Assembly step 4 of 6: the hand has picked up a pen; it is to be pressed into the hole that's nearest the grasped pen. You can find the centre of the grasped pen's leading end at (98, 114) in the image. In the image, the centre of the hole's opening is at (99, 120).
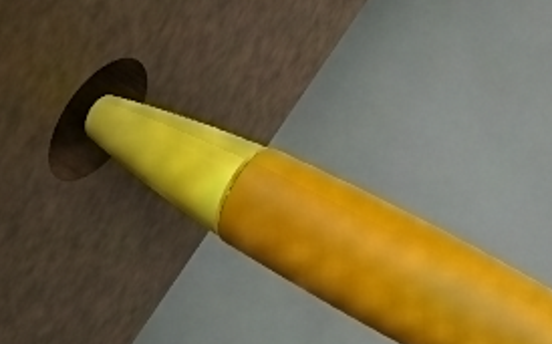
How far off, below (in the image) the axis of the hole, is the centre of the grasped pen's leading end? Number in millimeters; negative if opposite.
-0.4

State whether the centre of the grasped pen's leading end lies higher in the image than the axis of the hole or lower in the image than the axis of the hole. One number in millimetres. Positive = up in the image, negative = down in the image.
0.4

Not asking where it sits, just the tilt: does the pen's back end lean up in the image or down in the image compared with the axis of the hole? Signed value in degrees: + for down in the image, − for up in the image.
-4

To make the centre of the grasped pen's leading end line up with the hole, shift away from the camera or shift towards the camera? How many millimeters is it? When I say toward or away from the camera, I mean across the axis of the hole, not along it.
away, 1.7 mm

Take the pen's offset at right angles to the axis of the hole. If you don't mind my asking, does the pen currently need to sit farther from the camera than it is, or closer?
farther

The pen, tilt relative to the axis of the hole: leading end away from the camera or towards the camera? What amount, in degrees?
towards, 1°
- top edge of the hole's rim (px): (139, 61)
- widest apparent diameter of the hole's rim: 143 px
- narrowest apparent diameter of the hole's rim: 68 px
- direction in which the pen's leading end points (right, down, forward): [-0.88, -0.47, 0.09]
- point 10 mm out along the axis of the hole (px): (188, 177)
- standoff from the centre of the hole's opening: 0.4 mm
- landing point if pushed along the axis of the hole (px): (94, 112)
